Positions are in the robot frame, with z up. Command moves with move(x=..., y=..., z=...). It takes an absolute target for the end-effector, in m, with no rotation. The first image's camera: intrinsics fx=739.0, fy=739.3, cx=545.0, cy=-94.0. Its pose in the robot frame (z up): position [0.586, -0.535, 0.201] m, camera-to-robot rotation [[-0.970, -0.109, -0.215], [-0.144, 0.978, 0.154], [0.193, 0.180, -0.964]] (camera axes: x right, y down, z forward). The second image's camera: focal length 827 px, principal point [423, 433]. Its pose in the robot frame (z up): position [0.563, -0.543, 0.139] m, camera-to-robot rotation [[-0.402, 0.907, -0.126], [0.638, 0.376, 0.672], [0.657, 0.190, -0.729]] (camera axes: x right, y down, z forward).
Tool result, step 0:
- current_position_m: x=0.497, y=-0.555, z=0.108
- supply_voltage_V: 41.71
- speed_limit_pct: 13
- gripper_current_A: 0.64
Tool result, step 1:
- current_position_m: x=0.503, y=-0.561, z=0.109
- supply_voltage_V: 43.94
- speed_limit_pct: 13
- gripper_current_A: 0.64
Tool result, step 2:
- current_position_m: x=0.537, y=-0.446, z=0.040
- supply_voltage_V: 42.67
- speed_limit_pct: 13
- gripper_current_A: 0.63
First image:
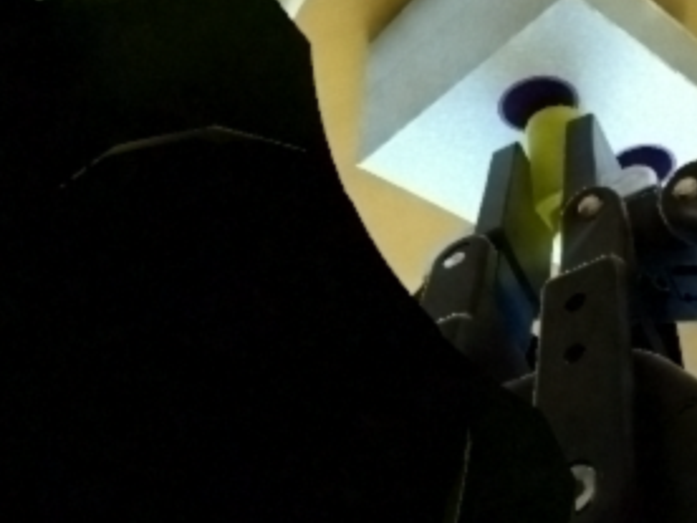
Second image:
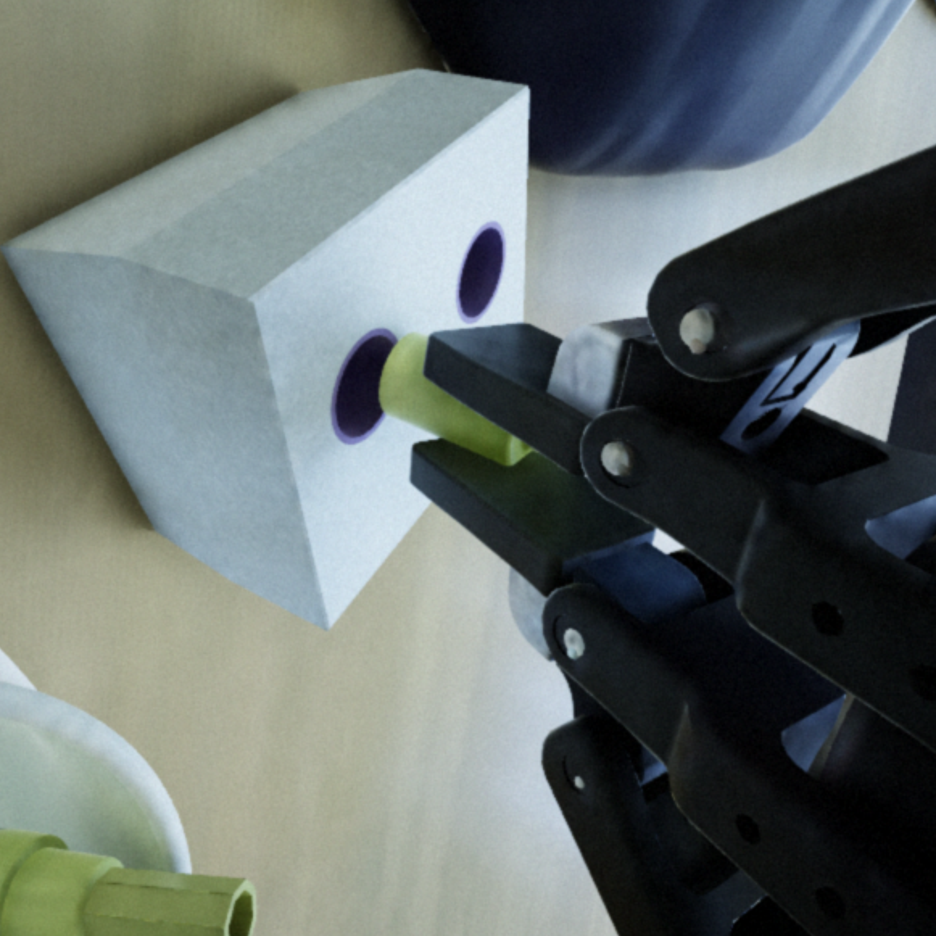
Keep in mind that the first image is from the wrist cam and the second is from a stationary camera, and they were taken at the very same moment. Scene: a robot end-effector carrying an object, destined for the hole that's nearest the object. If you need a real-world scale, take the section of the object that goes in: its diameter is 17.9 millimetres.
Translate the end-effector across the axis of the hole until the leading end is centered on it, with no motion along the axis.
move(x=0.542, y=-0.450, z=0.041)
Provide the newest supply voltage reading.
42.67 V
